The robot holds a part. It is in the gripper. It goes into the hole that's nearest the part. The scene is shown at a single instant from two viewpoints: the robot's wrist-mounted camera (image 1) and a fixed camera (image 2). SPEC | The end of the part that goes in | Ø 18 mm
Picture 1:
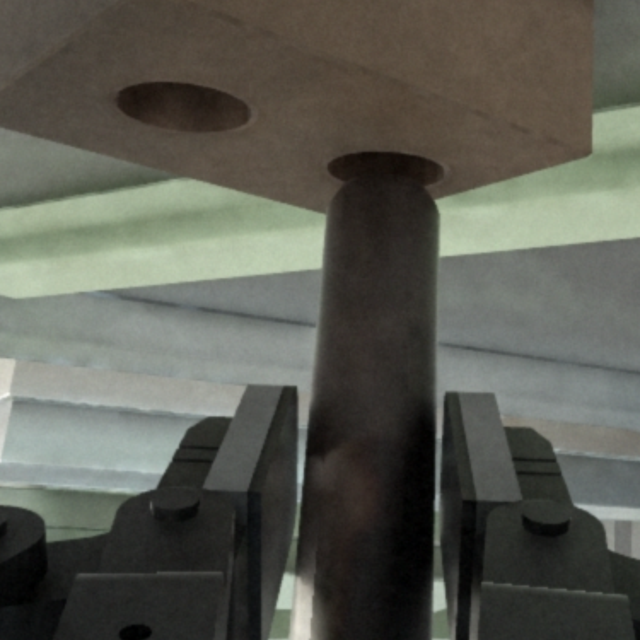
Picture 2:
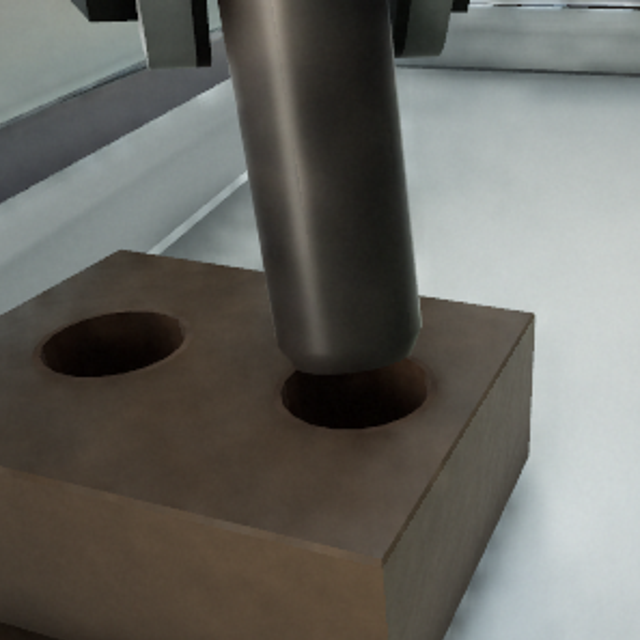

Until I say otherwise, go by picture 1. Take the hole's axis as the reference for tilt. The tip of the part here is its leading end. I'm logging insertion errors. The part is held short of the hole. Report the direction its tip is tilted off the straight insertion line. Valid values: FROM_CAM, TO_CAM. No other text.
FROM_CAM
